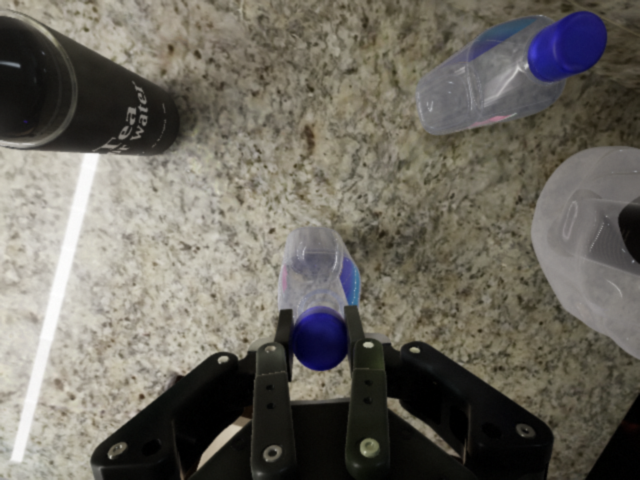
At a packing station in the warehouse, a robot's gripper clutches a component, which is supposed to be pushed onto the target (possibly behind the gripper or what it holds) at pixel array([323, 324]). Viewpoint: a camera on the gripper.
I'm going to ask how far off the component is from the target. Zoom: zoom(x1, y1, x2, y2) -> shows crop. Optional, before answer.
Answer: zoom(270, 270, 370, 370)
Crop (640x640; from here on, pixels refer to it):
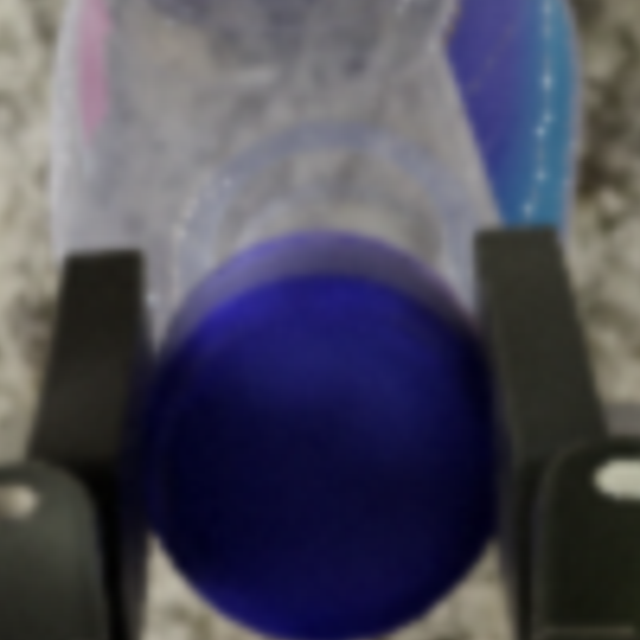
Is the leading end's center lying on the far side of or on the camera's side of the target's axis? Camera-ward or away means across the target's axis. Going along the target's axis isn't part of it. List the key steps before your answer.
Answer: Leading end at (322, 401), target at (343, 349)
Gap along the axis ≈ 15.1 mm
Pushed straight on, it lands at (315, 326)
Its miss has a component of 26.5 px towards the camera
Scale that way ≈ 9.58 px/mm
Offset = 26.5 / 9.58 = 2.8 mm
Final answer: Camera's side
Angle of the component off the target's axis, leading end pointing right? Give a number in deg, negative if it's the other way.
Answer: +1
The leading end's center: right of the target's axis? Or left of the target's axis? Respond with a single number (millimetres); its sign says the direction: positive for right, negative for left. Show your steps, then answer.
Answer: Leading end at (322, 401), target at (343, 349)
Gap along the axis ≈ 15.1 mm
Pushed straight on, it lands at (315, 326)
Its miss has a component of 25.0 px left
Scale that way ≈ 10.39 px/mm
Offset = 25.0 / 10.39 = 2.4 mm
Final answer: -2.4
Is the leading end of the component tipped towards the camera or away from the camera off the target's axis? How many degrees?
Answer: 14° away
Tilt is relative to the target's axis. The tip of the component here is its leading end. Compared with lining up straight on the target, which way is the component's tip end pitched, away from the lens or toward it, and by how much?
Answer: Away from the lens, 14°
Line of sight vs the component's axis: 14°
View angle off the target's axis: 27°
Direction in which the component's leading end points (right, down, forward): [-0.01, 0.02, 1.00]
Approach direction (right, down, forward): [-0.05, -0.22, 0.98]
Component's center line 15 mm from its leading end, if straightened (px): (331, 488)
